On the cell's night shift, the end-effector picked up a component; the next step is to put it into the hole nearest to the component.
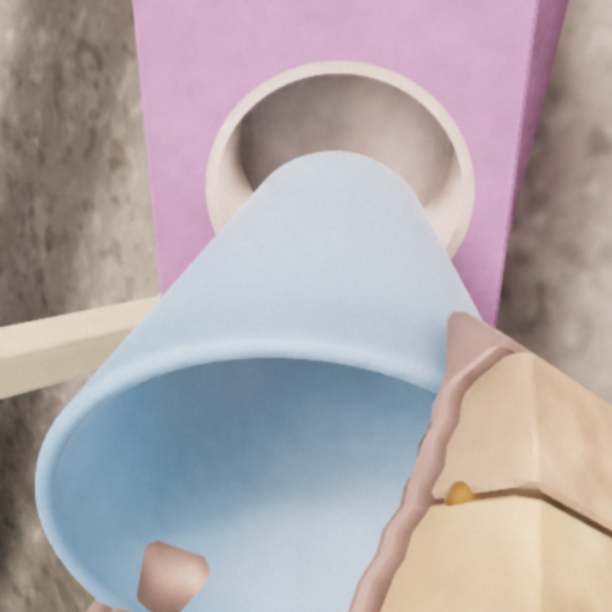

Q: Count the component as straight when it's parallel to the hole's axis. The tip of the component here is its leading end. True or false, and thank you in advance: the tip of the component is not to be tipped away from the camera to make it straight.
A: False

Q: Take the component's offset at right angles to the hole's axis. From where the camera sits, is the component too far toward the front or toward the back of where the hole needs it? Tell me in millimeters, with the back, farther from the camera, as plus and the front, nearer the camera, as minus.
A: +5 mm

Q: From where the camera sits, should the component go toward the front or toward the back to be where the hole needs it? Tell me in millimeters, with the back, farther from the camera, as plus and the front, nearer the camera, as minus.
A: -5 mm

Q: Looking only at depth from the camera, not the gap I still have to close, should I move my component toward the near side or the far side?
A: Toward the near side.
